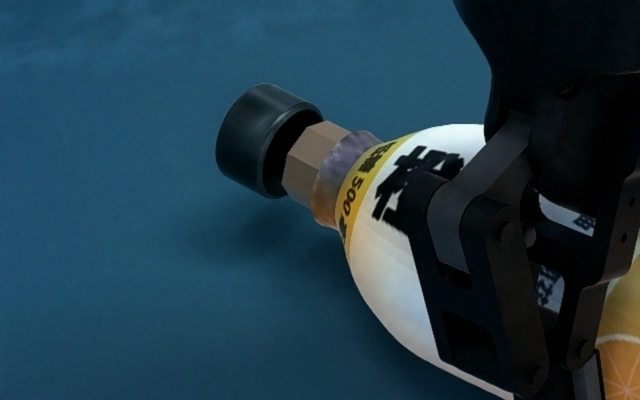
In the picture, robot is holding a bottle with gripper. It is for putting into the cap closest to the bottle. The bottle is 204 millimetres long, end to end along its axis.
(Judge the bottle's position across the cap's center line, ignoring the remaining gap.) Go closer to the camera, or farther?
Closer.
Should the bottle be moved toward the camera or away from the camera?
toward the camera
